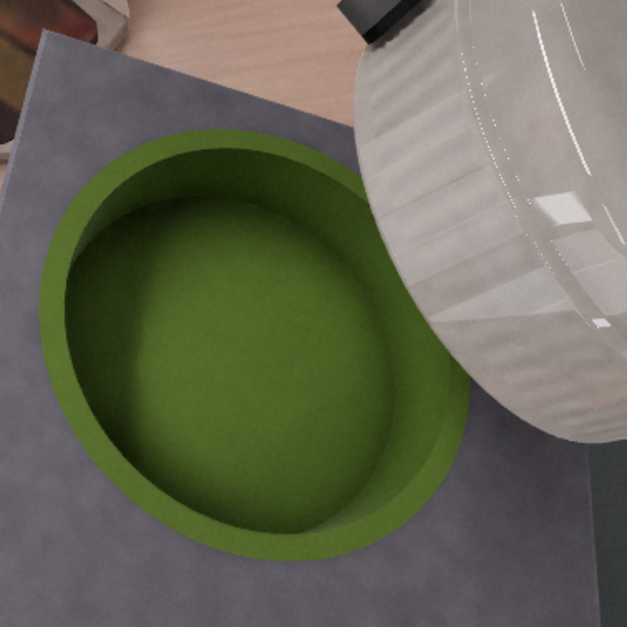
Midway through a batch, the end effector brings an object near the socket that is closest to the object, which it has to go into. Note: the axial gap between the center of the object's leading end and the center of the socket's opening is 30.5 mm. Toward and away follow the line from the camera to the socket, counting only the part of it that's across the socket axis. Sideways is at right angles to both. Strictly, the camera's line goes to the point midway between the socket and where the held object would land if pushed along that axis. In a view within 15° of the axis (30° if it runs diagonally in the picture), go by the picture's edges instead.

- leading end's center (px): [523, 213]
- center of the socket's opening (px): [267, 324]

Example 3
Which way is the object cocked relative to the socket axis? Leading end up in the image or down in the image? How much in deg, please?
9 degrees up
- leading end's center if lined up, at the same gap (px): [368, 238]
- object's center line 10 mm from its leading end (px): [596, 177]
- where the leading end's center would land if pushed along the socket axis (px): [394, 300]

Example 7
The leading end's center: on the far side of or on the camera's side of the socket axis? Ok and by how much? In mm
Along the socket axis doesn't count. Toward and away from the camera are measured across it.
25.8 mm to the far side

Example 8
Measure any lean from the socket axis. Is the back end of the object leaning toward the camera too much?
No

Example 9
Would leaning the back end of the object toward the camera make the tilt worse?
No
